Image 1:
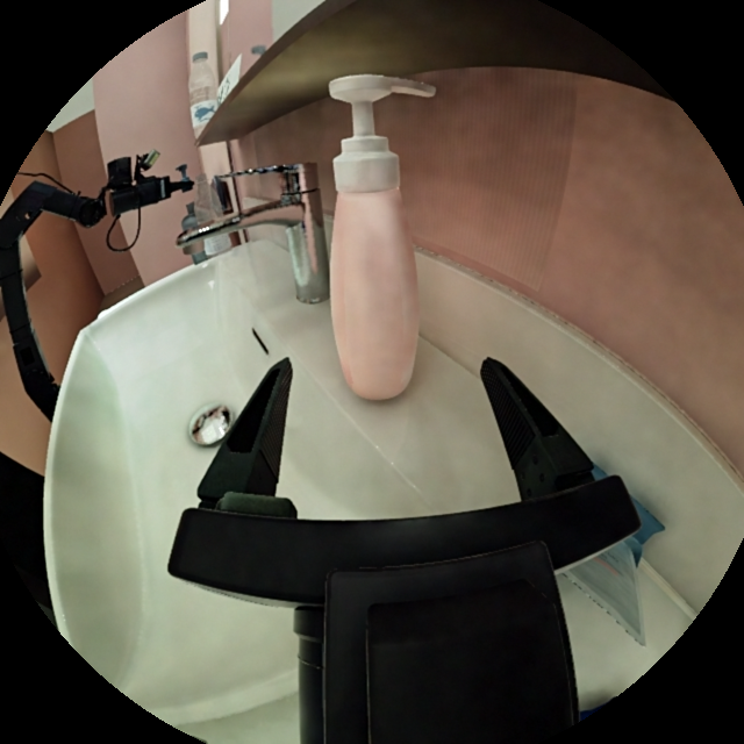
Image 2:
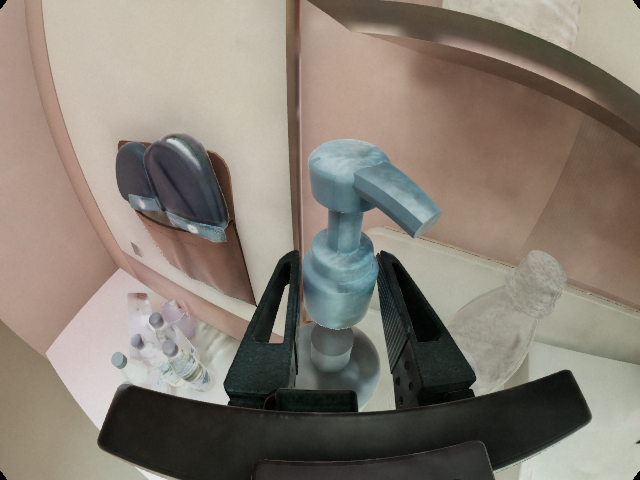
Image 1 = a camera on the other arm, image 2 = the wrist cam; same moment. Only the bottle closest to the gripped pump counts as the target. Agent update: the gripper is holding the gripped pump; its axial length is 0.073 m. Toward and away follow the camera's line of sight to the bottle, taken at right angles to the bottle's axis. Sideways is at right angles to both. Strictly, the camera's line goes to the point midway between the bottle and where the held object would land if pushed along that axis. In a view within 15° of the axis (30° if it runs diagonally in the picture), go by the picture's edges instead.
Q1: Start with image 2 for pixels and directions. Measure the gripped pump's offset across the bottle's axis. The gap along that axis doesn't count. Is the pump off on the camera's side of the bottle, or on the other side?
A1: the other side
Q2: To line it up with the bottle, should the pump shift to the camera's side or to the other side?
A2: the camera's side
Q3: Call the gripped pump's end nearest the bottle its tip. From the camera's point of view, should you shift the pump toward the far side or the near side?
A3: The near side
